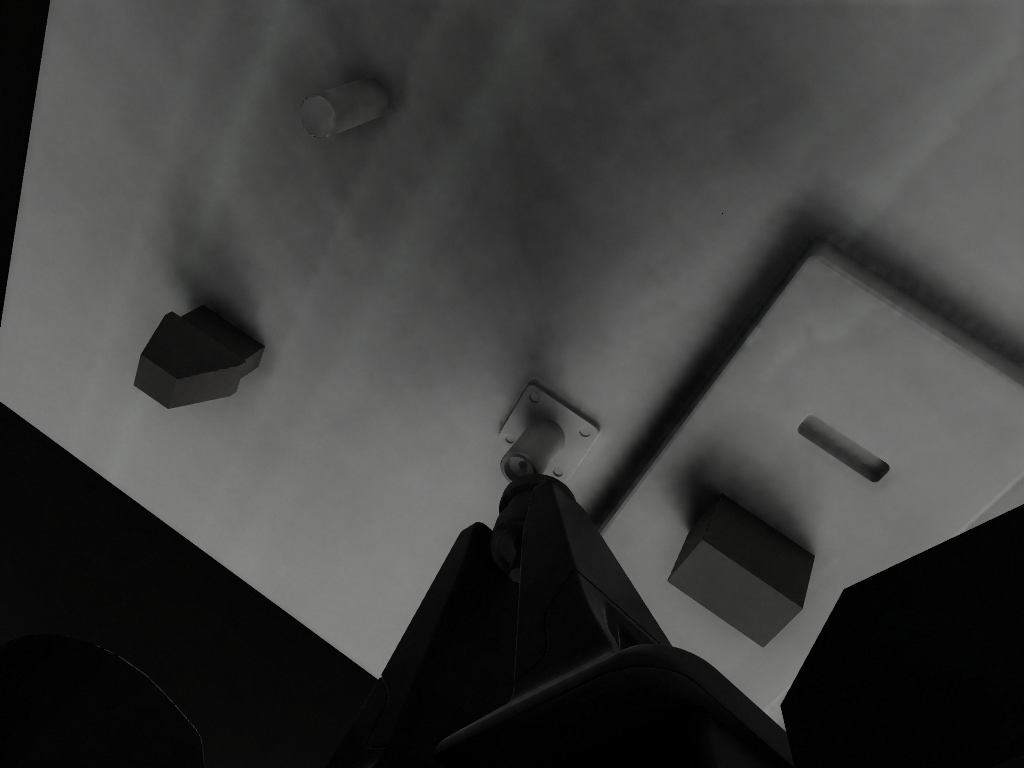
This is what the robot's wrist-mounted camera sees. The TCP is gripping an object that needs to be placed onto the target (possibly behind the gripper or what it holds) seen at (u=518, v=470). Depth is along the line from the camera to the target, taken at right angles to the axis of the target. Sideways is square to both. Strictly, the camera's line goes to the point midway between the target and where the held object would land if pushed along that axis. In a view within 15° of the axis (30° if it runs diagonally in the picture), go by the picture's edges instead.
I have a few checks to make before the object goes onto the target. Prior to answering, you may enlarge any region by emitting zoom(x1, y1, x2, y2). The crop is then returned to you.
zoom(460, 430, 650, 620)
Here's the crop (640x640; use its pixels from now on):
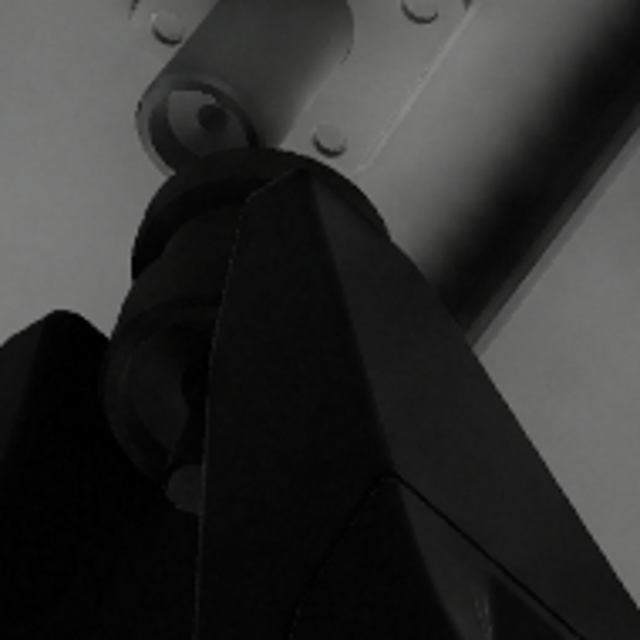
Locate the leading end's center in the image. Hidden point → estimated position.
(268, 254)
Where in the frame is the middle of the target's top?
(198, 137)
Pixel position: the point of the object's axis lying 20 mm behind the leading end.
(205, 464)
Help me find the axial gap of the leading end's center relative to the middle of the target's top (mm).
5.4 mm
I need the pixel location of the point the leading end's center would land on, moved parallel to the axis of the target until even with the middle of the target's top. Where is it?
(302, 205)
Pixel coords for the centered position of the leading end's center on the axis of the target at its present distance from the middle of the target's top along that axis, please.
(161, 184)
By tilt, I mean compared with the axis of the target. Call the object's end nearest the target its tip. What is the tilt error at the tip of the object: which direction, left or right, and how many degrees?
Left, 10°
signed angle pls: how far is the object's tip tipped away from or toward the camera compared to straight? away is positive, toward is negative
+8°
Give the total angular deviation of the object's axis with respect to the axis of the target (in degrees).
12°
